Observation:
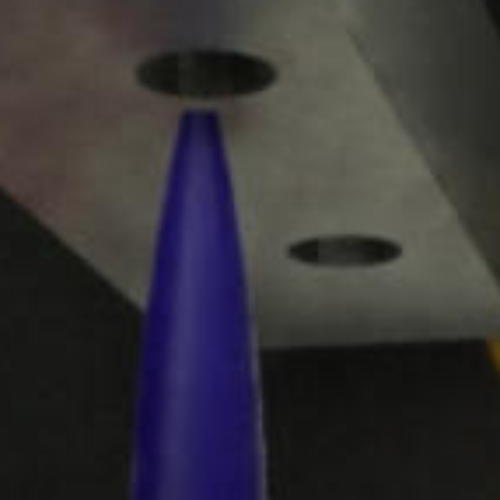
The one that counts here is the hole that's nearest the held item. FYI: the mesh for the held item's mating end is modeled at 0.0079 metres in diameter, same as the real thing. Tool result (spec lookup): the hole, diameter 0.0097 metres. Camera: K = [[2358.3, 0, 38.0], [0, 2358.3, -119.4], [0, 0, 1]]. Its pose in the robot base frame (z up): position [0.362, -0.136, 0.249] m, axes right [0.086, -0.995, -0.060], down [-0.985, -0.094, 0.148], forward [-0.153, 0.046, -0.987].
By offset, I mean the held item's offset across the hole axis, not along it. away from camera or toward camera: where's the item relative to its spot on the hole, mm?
away from camera, 3.6 mm
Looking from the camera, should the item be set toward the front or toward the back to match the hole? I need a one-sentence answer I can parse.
It should be set toward the front.
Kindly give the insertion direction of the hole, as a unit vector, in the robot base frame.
[0.83, 0.08, -0.55]
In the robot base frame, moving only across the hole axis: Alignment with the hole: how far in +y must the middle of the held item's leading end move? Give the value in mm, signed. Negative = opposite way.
-0.2
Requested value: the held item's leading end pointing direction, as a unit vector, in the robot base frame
[0.95, 0.08, -0.31]
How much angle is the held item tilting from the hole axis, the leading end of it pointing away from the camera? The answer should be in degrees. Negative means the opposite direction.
-14.9
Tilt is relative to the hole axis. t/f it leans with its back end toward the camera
false
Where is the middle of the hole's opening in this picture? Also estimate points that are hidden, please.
(206, 75)
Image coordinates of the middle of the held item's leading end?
(199, 111)
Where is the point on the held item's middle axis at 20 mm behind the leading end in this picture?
(198, 406)
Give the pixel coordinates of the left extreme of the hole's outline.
(134, 74)
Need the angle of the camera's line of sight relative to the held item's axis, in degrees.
85.9°
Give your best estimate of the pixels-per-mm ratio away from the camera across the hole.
5.0
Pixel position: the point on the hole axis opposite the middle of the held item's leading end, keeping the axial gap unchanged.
(206, 94)
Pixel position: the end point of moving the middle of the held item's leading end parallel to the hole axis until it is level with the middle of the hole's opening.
(199, 92)
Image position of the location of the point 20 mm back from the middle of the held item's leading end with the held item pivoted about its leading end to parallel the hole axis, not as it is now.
(199, 399)
